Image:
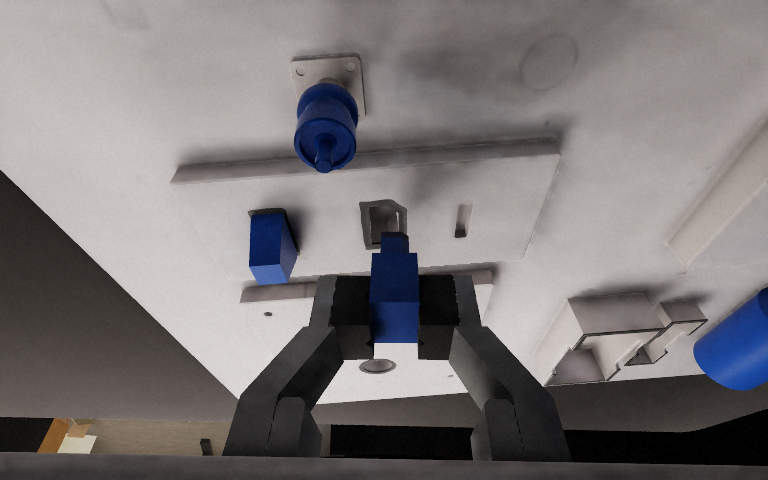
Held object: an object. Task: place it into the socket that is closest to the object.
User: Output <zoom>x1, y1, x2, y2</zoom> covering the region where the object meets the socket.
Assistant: <zoom>270, 170, 480, 380</zoom>
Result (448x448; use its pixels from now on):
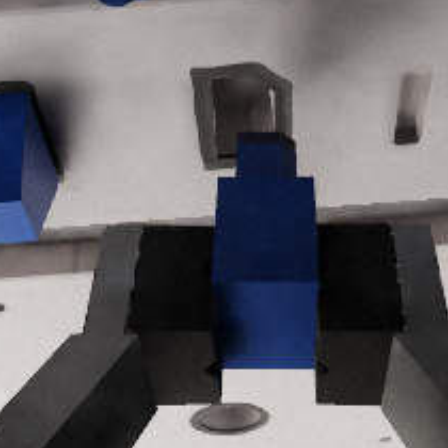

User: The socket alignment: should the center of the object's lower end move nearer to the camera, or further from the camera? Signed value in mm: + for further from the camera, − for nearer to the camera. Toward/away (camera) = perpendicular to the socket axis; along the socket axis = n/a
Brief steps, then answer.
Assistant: Leading end at [267, 170], socket at [244, 119]
Gap along the axis ≈ 13.5 mm
Pushed straight in, it lands at [260, 105]
Its miss has a component of 12.4 px nearer to the camera
Scale that way ≈ 4.4 px/mm
Offset = 12.4 / 4.4 = 2.8 mm
Answer: 2.8

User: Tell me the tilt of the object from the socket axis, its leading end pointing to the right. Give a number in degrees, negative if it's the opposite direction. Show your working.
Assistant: Leading end at [267, 170]
20 mm back along its center line: [267, 287]
If it were straight, that would be at [280, 289]
The difference has a component of 12.9 px to the left
At about 7.78 px/mm, that's 12.9 / 7.78 = 1.7 mm
Its back end leans asin(1.7 / 20) = 5° that way, so its leading end points to the right
Answer: 5

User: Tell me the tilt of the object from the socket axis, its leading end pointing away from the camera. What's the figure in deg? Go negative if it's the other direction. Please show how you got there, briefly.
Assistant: If it were straight, the object would be seen about 50° from end-on
It's seen about 49° from end-on
Its back end leans 50 - 49 = 1° nearer to the camera, so its leading end points further from the camera
Answer: 1

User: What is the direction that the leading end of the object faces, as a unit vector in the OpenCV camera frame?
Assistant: [0.03, -0.73, 0.68]

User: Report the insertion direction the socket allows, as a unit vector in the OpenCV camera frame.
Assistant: [-0.06, -0.74, 0.67]

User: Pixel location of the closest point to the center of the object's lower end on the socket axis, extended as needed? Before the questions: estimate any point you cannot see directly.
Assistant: [249, 184]
